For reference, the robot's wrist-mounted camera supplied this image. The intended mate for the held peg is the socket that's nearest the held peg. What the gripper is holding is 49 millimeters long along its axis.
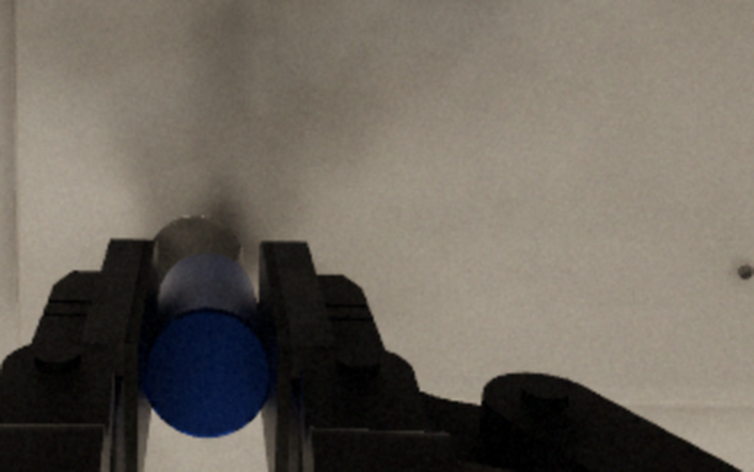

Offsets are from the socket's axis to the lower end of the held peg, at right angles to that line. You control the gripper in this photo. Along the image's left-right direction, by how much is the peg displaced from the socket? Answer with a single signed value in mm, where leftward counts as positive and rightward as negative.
-2 mm

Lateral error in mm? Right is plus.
2 mm

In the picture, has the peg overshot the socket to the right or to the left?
It has overshot to the right.

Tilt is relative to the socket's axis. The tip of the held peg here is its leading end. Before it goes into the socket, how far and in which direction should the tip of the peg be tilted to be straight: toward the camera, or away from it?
7.8° toward the camera

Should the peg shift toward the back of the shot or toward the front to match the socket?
Toward the front

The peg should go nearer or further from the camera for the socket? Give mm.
Nearer, 4 mm.
